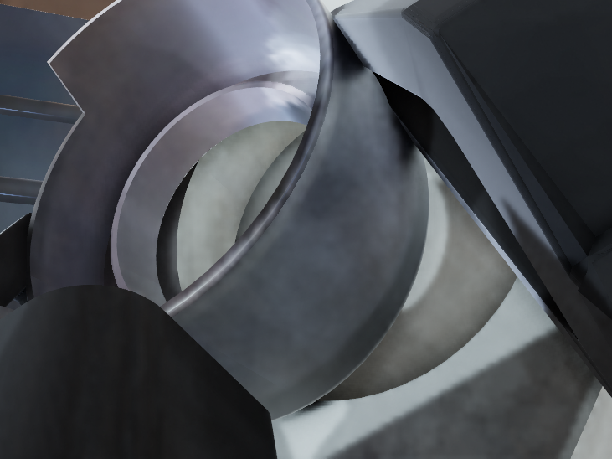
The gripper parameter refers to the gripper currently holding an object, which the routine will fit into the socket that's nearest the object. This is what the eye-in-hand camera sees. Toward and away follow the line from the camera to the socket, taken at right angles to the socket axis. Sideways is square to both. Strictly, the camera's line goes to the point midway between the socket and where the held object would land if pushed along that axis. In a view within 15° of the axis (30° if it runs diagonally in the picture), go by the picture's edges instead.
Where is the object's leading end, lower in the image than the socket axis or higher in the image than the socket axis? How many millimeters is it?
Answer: Lower, 15.5 mm

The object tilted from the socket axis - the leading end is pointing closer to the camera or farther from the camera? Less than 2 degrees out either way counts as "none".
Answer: none

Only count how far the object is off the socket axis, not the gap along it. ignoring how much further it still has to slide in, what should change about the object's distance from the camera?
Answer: make it closer

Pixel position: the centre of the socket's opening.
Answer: [334, 188]

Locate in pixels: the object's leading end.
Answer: [250, 219]

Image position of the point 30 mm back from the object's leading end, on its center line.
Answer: [156, 140]

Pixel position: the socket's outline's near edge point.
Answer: [489, 320]

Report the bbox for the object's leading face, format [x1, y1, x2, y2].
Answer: [105, 69, 431, 430]

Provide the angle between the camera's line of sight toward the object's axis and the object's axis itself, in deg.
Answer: 41.3 degrees

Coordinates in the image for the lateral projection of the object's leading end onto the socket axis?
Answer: [324, 177]

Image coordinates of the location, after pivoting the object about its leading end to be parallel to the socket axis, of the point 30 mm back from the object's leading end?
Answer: [157, 141]

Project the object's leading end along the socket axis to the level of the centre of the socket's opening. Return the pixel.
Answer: [262, 229]
